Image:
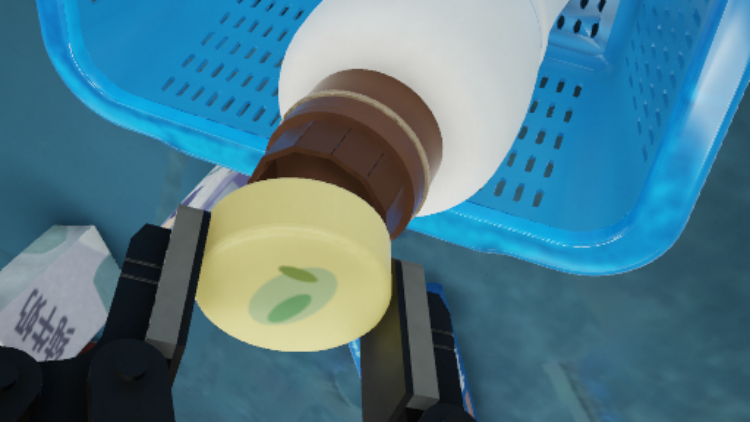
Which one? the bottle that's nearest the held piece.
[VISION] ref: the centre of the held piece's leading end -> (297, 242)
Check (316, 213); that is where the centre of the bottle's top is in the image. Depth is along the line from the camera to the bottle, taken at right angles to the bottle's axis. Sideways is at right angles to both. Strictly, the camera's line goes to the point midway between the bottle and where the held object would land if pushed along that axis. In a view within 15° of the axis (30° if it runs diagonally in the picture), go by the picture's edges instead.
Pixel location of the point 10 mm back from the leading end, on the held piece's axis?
(293, 278)
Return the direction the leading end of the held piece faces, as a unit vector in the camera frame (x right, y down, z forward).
[0.00, -0.71, 0.70]
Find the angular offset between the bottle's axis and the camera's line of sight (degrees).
44.5
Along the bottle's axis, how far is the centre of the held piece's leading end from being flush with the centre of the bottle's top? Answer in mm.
11 mm
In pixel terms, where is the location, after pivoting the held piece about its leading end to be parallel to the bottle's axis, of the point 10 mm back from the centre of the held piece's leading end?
(276, 271)
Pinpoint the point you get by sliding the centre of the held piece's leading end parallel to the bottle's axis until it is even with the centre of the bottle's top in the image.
(318, 213)
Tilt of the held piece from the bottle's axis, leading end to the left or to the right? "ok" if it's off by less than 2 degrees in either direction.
Left
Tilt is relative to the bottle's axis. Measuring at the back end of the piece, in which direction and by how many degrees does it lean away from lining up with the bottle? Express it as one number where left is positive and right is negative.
-22.3°
